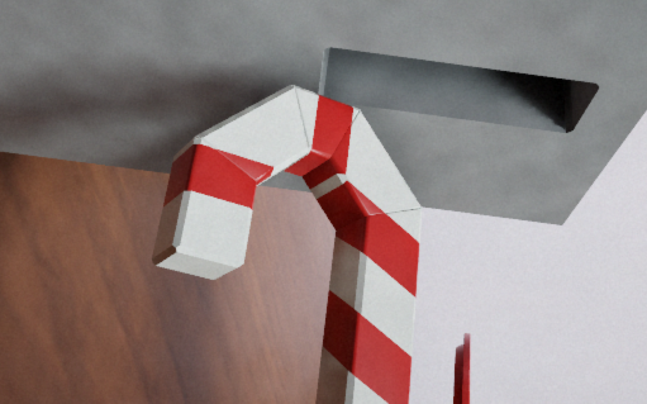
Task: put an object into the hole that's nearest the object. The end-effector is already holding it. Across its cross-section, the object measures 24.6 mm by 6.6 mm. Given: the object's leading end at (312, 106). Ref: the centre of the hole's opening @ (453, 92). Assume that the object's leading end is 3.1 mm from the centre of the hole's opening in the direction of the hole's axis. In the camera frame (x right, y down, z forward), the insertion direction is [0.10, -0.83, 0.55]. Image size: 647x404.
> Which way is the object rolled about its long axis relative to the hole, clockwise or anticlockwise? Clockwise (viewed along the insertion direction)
Clockwise

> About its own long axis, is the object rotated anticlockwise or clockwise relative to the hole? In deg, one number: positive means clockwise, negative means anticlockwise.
+25

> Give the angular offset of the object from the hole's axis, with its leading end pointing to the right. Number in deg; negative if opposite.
0

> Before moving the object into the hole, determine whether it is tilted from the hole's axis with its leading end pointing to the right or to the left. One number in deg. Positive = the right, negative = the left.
0

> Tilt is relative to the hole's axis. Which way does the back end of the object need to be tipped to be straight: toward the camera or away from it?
The back end needs to be tipped toward the camera.

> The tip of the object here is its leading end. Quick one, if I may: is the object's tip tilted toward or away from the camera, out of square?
Toward

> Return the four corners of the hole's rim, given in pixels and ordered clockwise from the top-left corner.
(324, 46), (601, 84), (571, 133), (317, 99)

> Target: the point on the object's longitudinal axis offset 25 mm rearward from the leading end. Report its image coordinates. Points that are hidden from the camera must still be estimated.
(278, 354)

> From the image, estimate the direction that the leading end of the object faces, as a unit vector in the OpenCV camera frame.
[0.11, -0.88, 0.46]

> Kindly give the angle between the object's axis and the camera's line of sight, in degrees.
63°

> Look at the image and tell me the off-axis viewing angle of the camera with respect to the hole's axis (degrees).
56°

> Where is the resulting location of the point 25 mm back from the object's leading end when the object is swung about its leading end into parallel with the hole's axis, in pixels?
(278, 347)

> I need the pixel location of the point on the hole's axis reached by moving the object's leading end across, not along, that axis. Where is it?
(452, 117)

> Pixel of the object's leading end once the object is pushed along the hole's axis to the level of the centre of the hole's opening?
(316, 81)

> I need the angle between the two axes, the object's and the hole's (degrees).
6°
